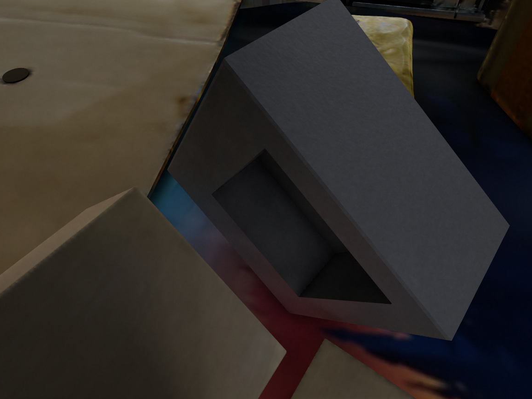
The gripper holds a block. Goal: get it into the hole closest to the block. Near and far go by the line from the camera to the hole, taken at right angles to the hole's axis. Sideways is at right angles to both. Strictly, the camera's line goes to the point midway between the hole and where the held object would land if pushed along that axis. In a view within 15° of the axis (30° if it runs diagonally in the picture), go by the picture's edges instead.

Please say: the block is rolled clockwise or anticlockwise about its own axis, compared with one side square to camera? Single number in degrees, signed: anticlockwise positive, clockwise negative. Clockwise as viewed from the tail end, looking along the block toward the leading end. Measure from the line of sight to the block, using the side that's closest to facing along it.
-18

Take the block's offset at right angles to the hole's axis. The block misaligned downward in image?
No

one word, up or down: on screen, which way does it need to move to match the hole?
down

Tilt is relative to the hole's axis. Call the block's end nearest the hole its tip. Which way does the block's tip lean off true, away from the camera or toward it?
Away

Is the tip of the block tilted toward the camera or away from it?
away

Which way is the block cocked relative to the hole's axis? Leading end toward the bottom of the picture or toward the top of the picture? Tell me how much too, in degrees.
5° up

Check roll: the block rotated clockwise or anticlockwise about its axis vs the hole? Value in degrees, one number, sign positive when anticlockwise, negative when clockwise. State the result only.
-12
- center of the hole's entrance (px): (285, 239)
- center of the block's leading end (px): (174, 270)
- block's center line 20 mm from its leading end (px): (121, 326)
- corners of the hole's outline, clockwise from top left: (211, 194), (264, 148), (392, 304), (298, 296)
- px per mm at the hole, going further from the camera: 1.1
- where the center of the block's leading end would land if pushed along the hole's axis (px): (254, 200)
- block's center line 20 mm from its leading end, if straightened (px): (117, 321)
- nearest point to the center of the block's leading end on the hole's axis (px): (212, 314)
